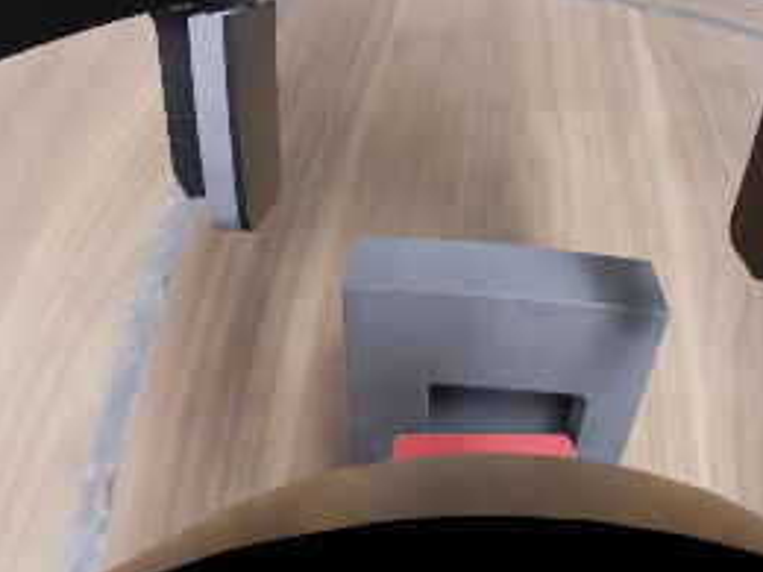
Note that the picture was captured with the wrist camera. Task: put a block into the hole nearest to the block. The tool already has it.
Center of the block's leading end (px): (482, 482)
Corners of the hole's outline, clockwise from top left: (426, 383), (589, 395), (561, 499), (422, 490)
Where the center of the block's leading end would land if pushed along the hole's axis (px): (483, 414)
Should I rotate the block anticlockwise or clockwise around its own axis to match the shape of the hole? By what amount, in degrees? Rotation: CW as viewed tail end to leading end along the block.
4° clockwise
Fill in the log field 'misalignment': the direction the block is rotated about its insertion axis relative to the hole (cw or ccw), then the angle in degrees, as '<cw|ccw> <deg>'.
ccw 4
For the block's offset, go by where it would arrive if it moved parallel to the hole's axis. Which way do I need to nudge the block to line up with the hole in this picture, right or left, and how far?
Right, 4.8 mm
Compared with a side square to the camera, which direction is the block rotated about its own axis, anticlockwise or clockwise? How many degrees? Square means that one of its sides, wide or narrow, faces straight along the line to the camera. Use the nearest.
1° clockwise
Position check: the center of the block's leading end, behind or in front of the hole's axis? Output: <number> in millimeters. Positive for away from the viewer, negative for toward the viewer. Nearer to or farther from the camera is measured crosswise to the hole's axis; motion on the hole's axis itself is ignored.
-12.8
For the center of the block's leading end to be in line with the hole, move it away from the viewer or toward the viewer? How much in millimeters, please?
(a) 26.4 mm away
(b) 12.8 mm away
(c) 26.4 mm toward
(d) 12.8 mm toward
b
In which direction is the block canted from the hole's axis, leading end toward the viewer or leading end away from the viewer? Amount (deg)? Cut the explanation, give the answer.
4° toward
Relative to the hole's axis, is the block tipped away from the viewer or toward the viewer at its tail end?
Away
